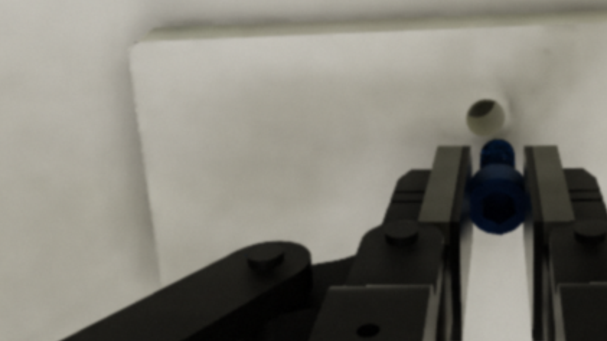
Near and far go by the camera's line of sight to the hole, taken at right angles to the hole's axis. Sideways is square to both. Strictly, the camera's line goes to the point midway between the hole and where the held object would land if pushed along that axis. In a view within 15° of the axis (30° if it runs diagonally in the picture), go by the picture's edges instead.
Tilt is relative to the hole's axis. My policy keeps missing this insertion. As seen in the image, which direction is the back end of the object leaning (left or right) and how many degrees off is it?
Left, 9 degrees
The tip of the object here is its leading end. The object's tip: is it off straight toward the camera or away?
Away, by 4°.
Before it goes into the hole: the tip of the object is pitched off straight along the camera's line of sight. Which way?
Away from the lens
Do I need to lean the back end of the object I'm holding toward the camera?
No.
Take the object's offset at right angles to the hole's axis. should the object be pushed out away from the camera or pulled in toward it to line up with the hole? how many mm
pulled in toward the camera, 8 mm
